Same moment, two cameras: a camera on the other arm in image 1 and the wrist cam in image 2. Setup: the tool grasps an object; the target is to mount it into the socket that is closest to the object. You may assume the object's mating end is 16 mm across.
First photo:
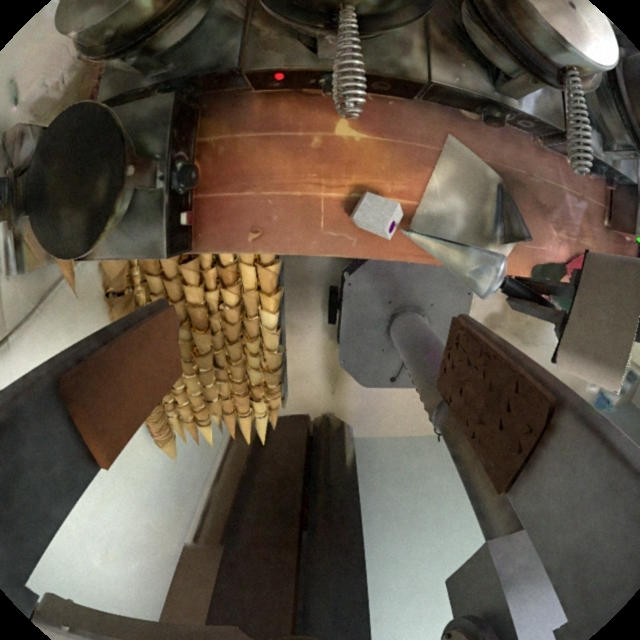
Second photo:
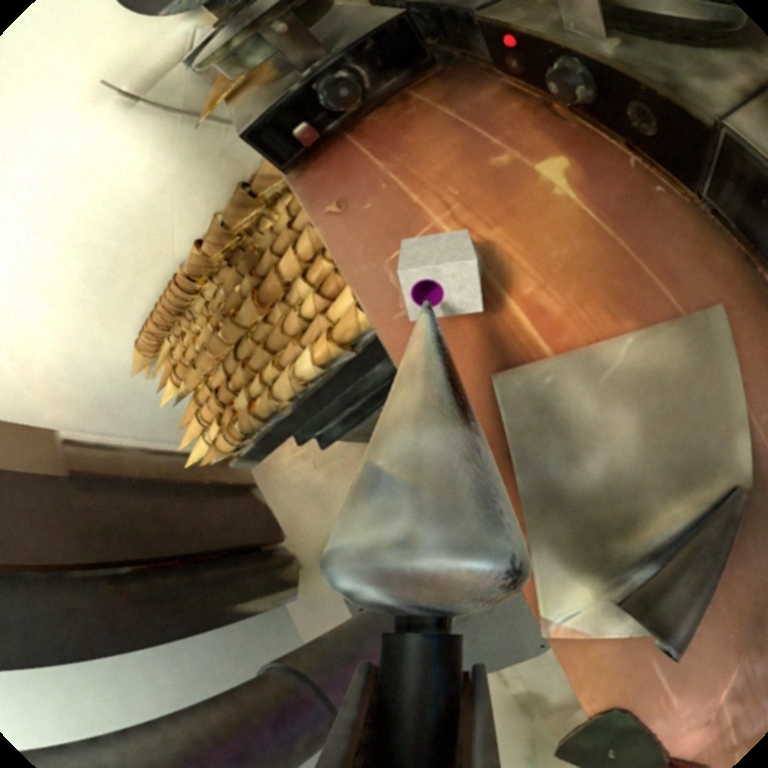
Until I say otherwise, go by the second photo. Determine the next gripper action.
Tilt the object's back end 5 degrees nearer to the camera, pivoting on its leading end. Shift the object 2.6 mm further from the camera. Then guide it straight in.
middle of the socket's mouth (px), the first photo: (392, 227)
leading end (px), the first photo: (400, 229)
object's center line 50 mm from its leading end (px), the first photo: (433, 245)
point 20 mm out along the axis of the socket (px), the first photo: (404, 232)
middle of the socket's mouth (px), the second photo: (427, 293)
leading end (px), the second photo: (426, 301)
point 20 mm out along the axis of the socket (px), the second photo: (427, 311)
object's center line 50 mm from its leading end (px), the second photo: (428, 366)
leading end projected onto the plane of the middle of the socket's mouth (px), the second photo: (426, 289)
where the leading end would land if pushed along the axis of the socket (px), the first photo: (391, 226)
